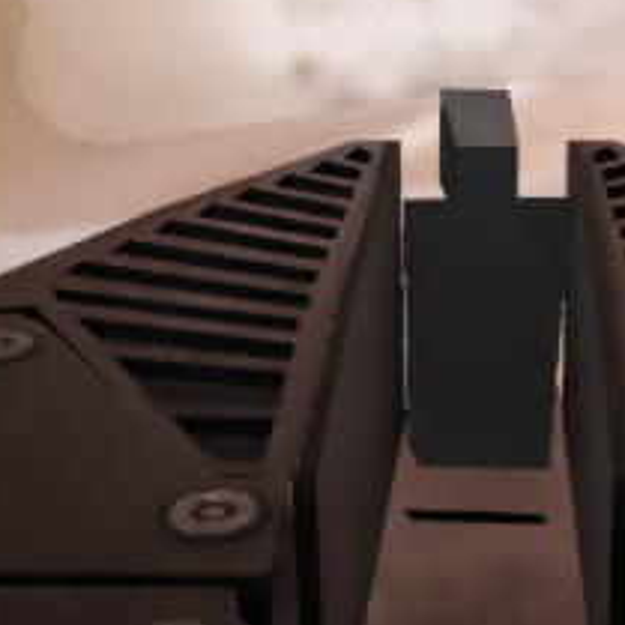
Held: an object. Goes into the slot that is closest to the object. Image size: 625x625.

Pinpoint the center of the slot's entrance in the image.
[475, 517]

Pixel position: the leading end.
[480, 470]

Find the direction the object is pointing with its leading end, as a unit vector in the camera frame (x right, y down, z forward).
[-0.01, 0.80, 0.60]

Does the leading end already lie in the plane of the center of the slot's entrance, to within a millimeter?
no

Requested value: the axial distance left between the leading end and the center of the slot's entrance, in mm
8.6

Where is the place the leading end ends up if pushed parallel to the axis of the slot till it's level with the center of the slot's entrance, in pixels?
[480, 546]

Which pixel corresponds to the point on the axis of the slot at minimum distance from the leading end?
[475, 443]

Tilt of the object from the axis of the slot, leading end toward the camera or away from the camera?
away

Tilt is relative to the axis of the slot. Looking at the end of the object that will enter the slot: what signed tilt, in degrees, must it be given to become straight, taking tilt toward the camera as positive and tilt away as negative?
13°

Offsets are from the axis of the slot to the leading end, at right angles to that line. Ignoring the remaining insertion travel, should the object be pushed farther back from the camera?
Yes.

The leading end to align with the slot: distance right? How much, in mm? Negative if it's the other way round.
-0.5

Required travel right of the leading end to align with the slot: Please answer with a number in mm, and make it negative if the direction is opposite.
-0.5
